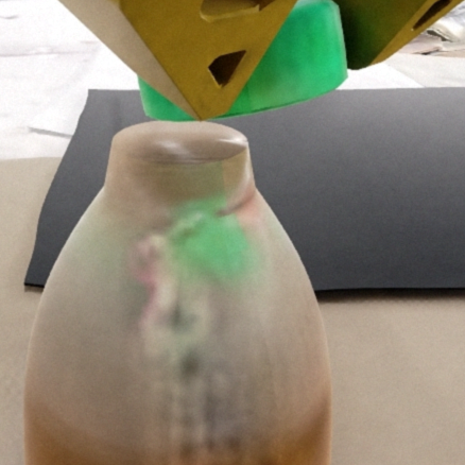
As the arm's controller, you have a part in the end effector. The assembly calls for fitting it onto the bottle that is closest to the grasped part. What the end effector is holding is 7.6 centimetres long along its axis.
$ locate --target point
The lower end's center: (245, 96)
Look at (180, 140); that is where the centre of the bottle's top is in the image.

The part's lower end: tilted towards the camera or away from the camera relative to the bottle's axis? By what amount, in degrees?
towards, 6°
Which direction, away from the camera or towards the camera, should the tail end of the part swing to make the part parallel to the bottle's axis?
towards
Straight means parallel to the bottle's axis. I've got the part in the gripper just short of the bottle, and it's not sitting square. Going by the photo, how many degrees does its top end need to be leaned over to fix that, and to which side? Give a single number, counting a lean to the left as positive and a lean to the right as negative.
-12°
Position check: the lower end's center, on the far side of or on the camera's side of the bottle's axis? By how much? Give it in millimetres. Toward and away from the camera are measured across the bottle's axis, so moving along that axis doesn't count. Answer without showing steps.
camera's side, 10.2 mm
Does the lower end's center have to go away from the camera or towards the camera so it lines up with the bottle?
away
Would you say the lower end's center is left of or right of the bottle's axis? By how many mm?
right, 10.6 mm
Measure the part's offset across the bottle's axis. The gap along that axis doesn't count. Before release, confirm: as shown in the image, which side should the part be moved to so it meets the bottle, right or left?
Left
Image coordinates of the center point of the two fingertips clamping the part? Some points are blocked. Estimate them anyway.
(262, 76)
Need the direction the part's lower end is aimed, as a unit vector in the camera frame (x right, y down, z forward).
[0.18, 0.92, 0.36]
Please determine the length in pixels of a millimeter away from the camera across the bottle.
1.9
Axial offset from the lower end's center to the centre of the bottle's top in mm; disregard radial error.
10.9 mm
